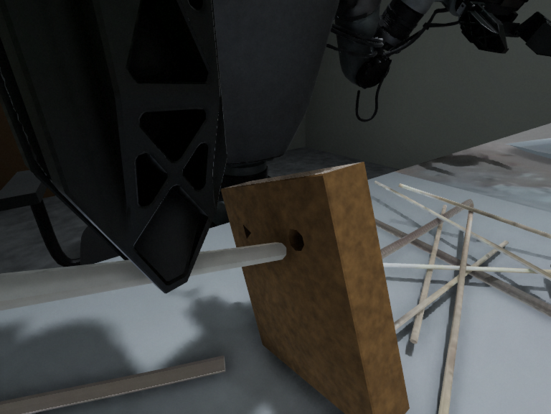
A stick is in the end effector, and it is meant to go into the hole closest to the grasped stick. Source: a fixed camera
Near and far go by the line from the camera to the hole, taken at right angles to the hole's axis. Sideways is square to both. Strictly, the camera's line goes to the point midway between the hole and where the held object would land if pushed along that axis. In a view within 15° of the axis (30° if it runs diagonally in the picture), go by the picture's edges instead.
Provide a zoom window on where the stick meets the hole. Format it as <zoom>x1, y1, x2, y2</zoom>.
<zoom>190, 200, 320, 330</zoom>
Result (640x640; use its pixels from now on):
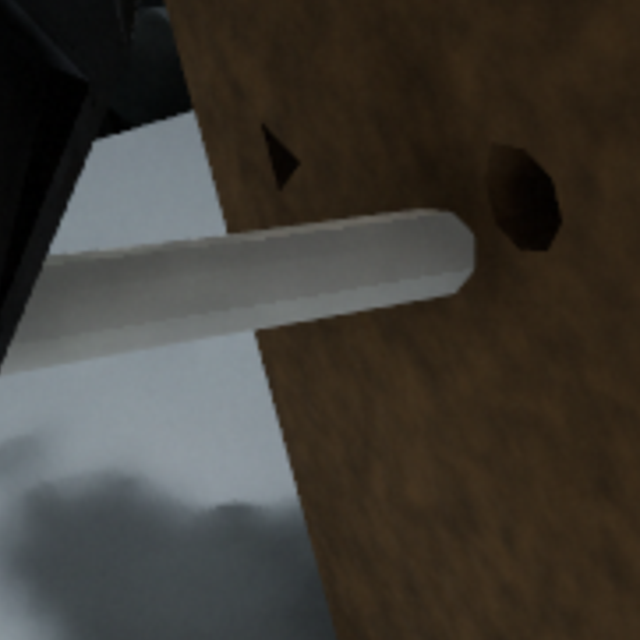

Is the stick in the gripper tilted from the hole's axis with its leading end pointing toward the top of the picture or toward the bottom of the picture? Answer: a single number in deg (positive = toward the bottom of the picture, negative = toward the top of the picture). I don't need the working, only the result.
10

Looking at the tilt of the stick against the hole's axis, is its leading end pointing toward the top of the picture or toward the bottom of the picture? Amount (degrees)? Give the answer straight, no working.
10° down

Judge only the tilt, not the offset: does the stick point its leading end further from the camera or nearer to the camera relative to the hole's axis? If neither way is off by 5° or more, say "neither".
Further

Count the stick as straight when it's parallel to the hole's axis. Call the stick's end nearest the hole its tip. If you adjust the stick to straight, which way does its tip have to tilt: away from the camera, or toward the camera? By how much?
Toward the camera, 23 degrees

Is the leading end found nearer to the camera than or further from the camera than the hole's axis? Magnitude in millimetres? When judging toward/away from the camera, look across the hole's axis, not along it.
10.2 mm further

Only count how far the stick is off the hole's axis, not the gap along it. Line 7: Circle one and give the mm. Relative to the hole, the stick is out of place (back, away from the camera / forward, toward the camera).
Back, away from the camera, 10.2 mm
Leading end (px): (439, 253)
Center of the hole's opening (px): (521, 199)
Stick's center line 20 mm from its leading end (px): (241, 280)
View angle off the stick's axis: 39°
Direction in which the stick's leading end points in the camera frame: [0.63, 0.04, 0.77]
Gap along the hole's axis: 1.9 mm
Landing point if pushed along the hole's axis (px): (459, 243)
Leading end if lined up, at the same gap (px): (499, 209)
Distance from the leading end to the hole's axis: 10.2 mm
